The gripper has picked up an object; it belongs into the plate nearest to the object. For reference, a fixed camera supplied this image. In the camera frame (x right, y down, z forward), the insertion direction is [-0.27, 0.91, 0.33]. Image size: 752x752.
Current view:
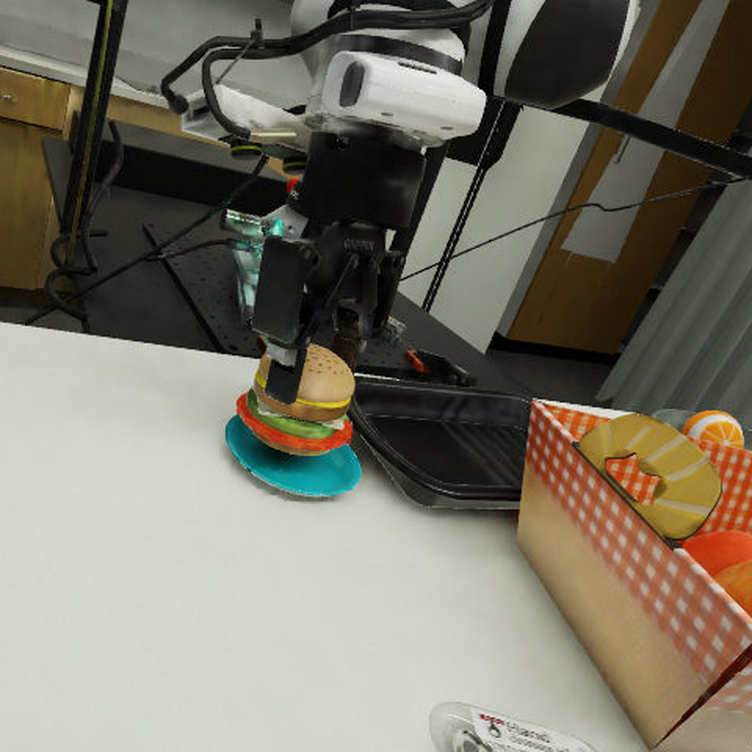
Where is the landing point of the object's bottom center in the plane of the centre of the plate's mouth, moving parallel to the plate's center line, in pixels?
(287, 442)

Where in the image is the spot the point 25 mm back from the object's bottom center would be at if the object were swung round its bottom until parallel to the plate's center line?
(301, 403)

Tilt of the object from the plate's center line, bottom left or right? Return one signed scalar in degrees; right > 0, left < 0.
4

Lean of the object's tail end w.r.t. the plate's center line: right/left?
left

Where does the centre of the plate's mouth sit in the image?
(293, 447)

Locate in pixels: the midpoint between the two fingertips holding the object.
(306, 400)

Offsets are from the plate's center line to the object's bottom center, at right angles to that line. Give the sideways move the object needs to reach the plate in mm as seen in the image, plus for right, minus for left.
+5 mm

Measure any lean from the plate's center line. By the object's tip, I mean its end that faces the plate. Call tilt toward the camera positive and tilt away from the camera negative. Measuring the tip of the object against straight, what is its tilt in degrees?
+3°

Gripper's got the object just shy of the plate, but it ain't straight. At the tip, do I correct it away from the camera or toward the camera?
Away

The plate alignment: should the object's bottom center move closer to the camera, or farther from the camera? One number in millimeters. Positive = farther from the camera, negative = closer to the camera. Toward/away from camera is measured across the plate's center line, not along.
-3

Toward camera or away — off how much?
3 mm away from the camera.

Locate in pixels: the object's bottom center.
(290, 433)

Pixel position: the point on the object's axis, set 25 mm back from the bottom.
(299, 401)

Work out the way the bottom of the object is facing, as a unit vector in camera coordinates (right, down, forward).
[-0.22, 0.94, 0.27]

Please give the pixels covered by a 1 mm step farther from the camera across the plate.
0.7
